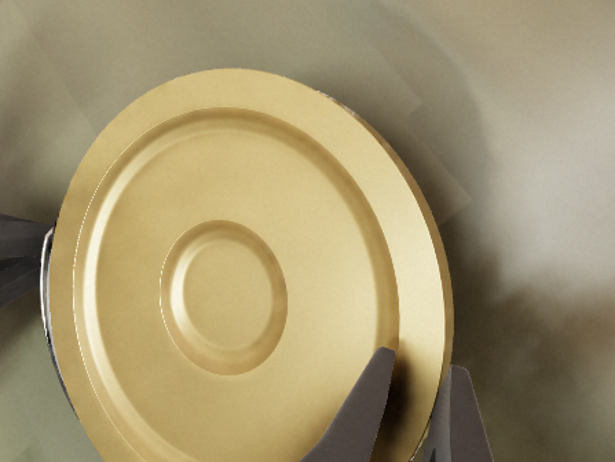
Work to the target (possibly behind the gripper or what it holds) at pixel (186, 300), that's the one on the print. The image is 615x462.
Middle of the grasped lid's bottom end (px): (232, 293)
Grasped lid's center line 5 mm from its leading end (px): (221, 296)
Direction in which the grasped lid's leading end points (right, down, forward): [0.50, 0.07, 0.86]
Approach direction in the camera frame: [0.45, 0.09, 0.89]
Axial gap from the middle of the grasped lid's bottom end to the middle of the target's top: 8.3 mm
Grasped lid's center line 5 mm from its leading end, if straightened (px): (222, 295)
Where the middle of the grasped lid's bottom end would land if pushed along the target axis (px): (248, 289)

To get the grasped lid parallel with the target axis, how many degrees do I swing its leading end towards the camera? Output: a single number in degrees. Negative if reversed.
-4

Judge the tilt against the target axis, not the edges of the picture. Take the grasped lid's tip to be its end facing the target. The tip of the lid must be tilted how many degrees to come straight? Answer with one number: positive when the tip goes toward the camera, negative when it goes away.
-4°

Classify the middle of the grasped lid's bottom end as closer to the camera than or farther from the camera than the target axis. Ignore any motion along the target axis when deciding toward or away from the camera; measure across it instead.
Closer
